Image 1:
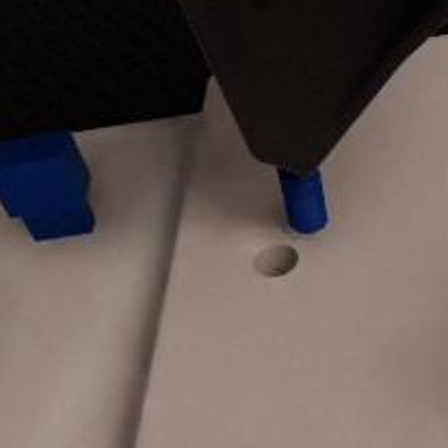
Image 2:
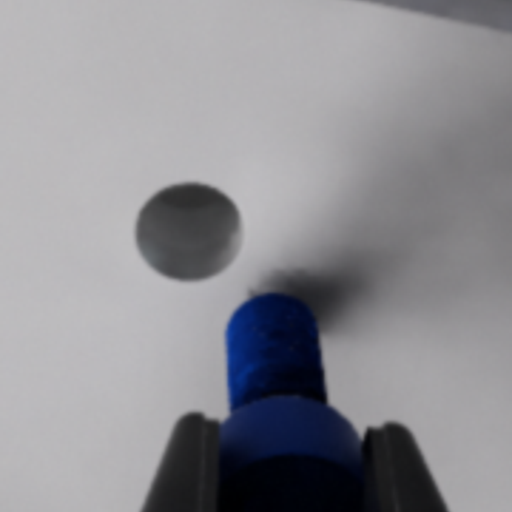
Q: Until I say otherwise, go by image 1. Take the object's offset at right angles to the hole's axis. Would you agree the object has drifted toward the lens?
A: No
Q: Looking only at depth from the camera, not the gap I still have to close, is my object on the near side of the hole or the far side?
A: It's on the far side.
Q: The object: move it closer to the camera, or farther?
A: Closer
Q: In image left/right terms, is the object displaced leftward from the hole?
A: No
